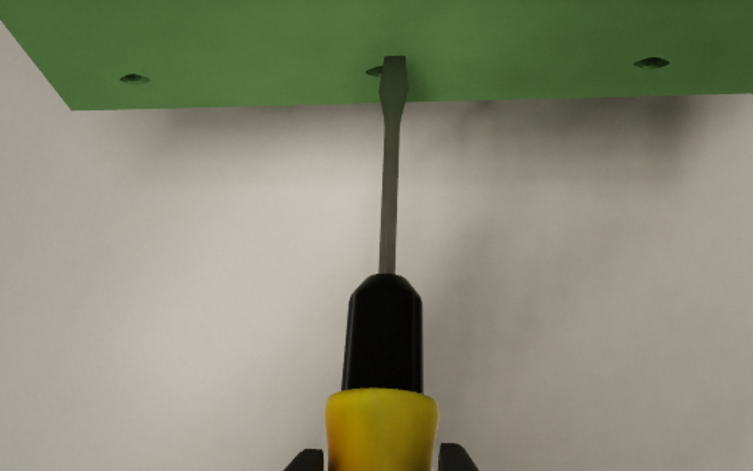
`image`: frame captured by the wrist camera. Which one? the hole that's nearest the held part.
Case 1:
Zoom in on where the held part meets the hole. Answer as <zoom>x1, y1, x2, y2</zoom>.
<zoom>270, 0, 500, 230</zoom>
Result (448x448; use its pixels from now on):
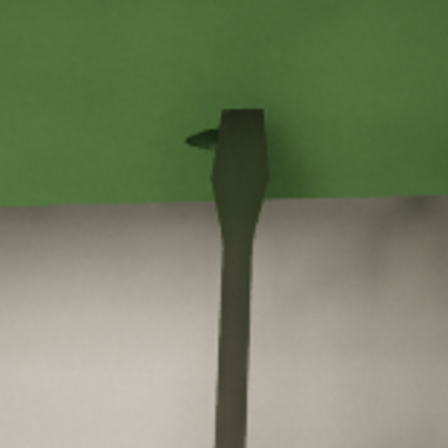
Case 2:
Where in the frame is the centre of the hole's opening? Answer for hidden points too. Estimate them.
(217, 140)
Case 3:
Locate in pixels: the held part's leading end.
(242, 110)
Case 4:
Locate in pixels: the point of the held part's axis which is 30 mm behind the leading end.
(232, 382)
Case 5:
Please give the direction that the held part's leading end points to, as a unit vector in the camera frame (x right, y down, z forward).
[0.04, -0.90, 0.43]
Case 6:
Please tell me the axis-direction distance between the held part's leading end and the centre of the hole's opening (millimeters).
1.9 mm
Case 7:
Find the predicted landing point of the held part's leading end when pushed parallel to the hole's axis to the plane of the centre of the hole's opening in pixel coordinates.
(243, 94)
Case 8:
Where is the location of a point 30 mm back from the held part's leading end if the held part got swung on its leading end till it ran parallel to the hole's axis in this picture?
(226, 378)
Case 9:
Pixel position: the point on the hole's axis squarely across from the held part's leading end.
(216, 155)
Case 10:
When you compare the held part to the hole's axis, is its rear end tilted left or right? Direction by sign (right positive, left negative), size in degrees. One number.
1
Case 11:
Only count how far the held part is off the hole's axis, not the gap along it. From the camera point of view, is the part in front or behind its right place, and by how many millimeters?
In front, 7.3 mm
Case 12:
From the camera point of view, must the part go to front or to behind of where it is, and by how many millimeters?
To behind, 7.3 mm
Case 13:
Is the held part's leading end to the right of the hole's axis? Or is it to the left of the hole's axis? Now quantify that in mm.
Right, 2.3 mm
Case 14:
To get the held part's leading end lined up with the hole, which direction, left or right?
Left
